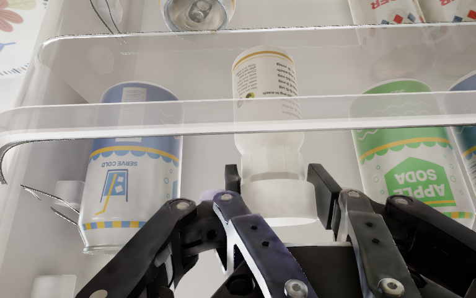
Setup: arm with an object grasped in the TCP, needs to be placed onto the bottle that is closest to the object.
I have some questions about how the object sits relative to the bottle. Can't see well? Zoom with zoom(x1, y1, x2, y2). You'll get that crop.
zoom(210, 120, 360, 270)
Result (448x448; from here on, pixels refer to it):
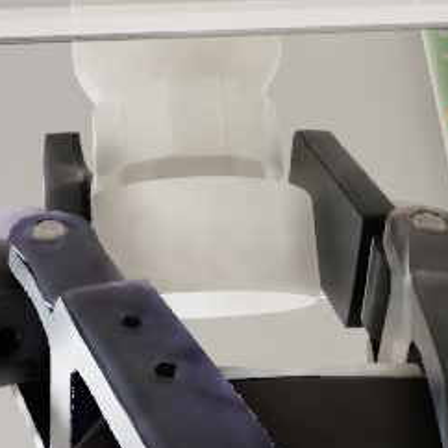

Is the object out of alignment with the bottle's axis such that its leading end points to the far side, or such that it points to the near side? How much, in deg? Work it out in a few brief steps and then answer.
If it were straight, the object would be seen about 76° from end-on
It's seen about 77° from end-on
Its tail end leans 77 - 76 = 1° to the far side, so its leading end points to the near side
=> 1° to the near side

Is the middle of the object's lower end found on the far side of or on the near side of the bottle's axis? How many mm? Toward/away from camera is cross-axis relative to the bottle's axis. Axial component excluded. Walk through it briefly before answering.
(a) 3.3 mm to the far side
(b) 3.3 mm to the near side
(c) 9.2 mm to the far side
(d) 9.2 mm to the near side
Leading end at (191, 205), bottle at (187, 183)
Gap along the axis ≈ 7.0 mm
Pushed straight on, it lands at (188, 170)
Its miss has a component of 13.3 px to the near side
Scale that way ≈ 1.44 px/mm
Offset = 13.3 / 1.44 = 9.2 mm
=> d

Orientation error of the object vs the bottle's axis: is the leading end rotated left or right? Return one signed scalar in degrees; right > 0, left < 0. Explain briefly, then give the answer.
Leading end at (191, 205)
10 mm back along its center line: (194, 259)
If it were straight, that would be at (195, 258)
The difference has a component of 0.6 px left
At about 5.45 px/mm, that's 0.6 / 5.45 = 0.1 mm
Its tail end leans asin(0.1 / 10) = 1° that way, so its leading end points right
=> +1
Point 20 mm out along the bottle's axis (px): (195, 283)
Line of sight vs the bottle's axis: 74°
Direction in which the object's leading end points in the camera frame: [-0.02, -0.93, 0.36]
